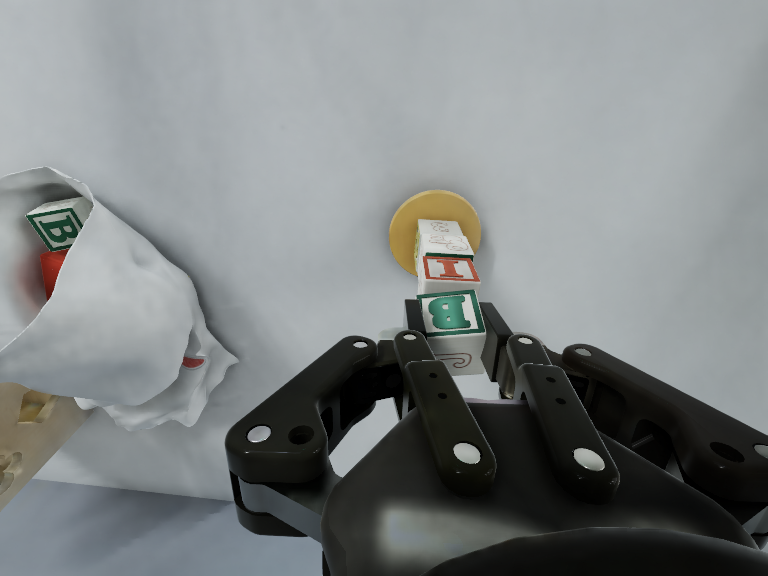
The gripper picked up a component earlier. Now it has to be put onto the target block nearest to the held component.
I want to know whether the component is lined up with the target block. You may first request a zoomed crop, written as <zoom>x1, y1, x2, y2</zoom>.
<zoom>380, 250, 520, 390</zoom>
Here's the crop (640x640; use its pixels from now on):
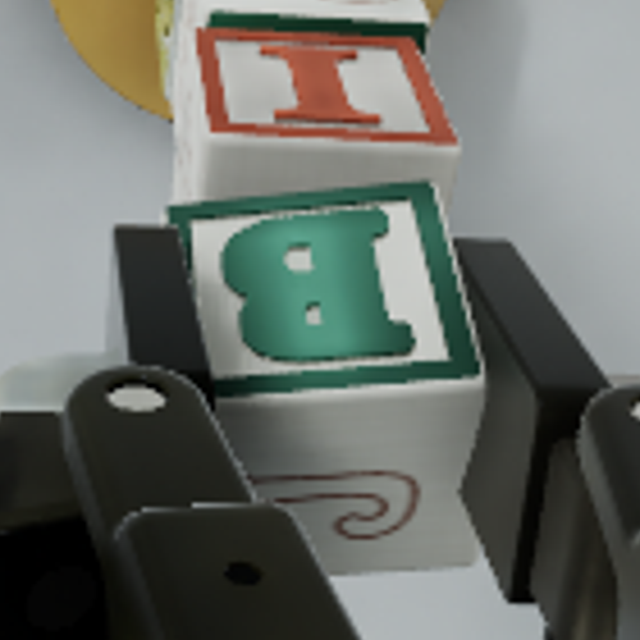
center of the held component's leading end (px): [302, 285]
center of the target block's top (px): [317, 251]
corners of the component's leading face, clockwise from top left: [159, 200], [436, 174], [433, 363], [184, 383]
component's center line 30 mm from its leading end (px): [333, 491]
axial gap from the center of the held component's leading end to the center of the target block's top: 7 mm
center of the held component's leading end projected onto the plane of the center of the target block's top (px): [295, 253]
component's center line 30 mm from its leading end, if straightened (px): [339, 454]
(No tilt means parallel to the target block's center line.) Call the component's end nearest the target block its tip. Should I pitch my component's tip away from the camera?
Yes.
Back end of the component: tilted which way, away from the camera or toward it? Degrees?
Away from the camera, 9°
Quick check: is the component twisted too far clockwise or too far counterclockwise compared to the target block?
counterclockwise
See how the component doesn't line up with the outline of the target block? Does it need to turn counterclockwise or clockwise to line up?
clockwise
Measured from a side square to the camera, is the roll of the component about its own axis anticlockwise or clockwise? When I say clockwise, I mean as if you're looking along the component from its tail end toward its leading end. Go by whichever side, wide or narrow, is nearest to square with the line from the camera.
clockwise
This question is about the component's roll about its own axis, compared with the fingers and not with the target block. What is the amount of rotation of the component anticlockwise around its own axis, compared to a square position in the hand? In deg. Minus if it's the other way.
10
